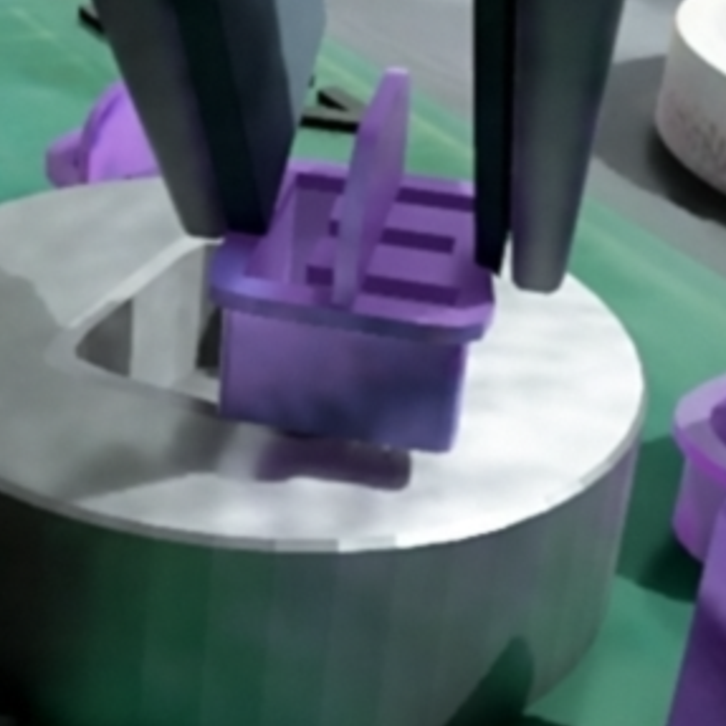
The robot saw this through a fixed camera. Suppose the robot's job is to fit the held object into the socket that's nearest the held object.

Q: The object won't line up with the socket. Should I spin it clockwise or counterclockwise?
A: Spin it 11° clockwise.
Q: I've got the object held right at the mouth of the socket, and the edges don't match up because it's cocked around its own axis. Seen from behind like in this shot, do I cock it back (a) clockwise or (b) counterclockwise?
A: a
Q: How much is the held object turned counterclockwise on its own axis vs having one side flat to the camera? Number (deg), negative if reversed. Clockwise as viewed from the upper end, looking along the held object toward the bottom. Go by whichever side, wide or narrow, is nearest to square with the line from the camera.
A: -7
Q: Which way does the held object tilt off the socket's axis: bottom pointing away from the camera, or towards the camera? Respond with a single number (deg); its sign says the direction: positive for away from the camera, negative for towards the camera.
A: 1
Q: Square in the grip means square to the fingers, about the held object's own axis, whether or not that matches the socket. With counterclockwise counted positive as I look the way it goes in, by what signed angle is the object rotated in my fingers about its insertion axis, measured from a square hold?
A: 3°
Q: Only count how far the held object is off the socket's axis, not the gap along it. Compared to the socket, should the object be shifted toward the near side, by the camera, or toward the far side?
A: Toward the far side, 13 mm.
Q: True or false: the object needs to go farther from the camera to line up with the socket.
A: True
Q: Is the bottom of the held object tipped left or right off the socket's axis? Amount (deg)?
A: Right, 1 degree
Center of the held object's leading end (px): (357, 363)
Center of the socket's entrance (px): (256, 323)
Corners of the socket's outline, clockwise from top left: (55, 356), (206, 235), (435, 293), (317, 431)
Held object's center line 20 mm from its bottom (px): (380, 133)
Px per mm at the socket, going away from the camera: 5.1
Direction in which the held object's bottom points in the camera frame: [-0.07, 0.90, 0.42]
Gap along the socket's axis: 4 mm
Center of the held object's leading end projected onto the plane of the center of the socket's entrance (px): (353, 404)
